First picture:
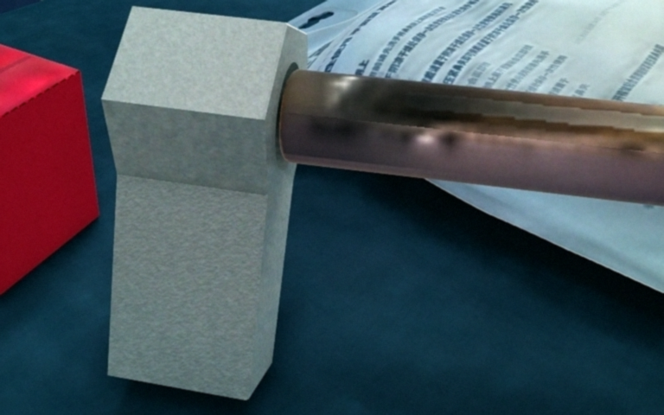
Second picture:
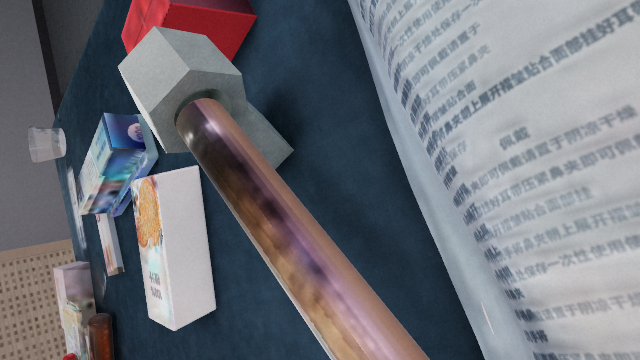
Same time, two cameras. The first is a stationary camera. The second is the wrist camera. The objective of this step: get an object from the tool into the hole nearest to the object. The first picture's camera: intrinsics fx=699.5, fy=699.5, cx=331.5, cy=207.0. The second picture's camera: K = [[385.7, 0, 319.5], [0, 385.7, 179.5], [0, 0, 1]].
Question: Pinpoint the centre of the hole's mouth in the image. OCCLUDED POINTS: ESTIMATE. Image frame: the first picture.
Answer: [289, 117]
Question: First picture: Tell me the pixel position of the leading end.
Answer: [288, 115]
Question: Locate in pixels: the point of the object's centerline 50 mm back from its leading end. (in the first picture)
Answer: [484, 136]
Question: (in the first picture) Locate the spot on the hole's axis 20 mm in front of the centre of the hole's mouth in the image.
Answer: [364, 126]
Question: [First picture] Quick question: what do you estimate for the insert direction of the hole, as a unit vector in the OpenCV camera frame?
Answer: [-0.98, -0.14, 0.13]
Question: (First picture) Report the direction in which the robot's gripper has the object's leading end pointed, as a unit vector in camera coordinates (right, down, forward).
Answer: [-0.98, -0.12, 0.13]
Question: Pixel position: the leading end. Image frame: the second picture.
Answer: [200, 118]
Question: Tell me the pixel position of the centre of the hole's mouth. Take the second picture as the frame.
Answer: [204, 114]
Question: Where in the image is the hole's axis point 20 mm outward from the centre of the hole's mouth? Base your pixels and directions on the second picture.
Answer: [223, 140]
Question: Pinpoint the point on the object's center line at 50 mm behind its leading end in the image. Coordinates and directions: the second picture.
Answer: [251, 188]
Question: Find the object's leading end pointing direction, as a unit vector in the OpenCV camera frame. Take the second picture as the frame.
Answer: [-0.58, -0.65, 0.50]
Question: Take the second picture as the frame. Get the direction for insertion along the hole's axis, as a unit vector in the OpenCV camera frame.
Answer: [-0.58, -0.65, 0.48]
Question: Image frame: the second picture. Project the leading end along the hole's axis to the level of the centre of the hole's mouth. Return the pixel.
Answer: [199, 118]
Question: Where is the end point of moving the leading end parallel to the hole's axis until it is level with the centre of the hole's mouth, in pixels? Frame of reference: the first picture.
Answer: [287, 115]
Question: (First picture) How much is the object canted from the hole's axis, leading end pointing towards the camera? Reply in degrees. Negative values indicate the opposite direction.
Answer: 0
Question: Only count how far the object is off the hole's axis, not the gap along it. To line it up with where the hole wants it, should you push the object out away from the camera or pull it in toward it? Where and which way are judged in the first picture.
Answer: Push out
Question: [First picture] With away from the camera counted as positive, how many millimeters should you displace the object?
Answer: 2.5 mm
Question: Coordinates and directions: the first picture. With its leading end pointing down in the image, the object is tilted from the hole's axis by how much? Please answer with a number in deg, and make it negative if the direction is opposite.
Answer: +1
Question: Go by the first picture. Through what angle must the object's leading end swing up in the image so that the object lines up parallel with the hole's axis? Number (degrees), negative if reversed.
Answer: +1
